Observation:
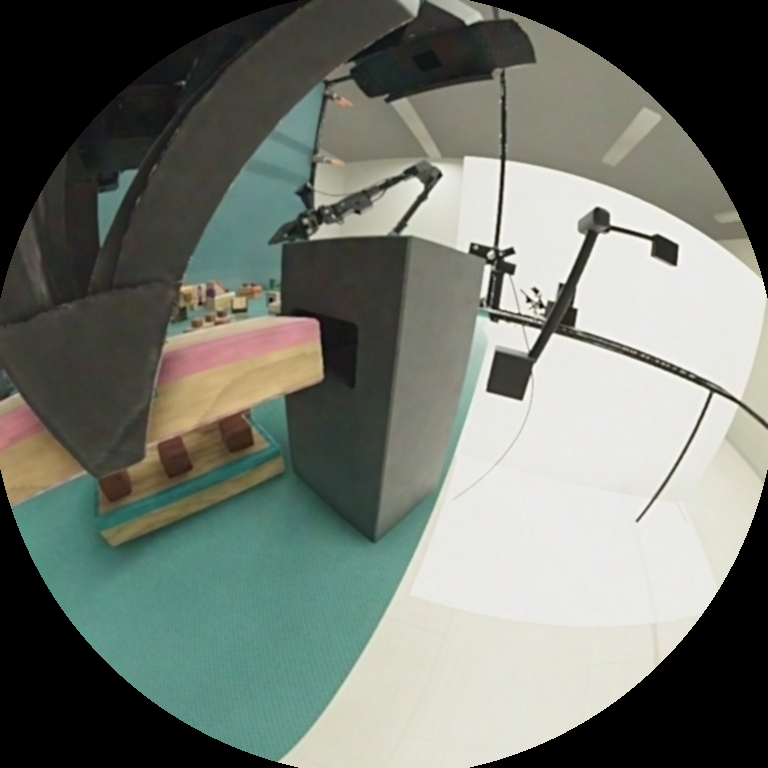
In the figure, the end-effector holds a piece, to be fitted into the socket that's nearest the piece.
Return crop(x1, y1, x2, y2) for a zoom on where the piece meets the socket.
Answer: crop(140, 210, 410, 480)
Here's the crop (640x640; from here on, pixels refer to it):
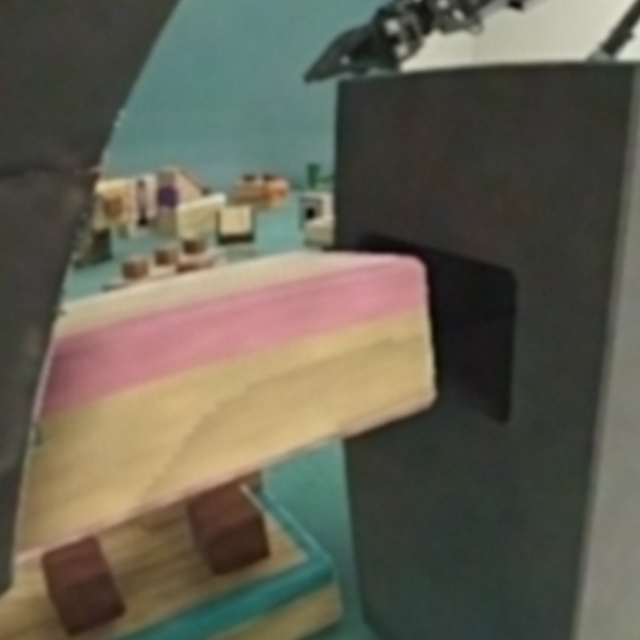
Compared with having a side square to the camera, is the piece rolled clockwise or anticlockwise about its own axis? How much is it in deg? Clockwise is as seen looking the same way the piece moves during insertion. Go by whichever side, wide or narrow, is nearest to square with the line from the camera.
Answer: Clockwise, 12.6°
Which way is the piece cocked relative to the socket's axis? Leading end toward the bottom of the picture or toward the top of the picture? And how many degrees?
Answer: Up, 1.7°
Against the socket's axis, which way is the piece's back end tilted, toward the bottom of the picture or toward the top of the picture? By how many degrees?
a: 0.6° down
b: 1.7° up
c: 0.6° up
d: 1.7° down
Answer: d
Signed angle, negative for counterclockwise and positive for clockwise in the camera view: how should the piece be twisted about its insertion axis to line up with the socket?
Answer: 7.4°
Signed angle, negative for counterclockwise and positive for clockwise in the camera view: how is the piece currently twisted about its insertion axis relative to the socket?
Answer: -7.4°
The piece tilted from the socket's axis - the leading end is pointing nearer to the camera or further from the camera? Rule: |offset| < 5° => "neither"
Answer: neither
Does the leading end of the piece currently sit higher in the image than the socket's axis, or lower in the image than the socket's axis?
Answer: Higher
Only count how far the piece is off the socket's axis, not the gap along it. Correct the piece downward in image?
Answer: Yes
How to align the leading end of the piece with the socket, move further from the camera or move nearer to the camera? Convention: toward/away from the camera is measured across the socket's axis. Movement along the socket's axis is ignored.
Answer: Nearer
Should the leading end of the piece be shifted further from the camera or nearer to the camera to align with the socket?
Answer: Nearer
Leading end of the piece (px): (358, 317)
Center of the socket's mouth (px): (423, 316)
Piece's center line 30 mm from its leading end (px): (119, 383)
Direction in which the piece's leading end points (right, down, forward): [0.65, -0.29, 0.70]
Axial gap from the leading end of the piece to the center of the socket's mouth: 8.3 mm
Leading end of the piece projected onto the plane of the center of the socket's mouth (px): (414, 306)
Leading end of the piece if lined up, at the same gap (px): (367, 328)
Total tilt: 1.7°
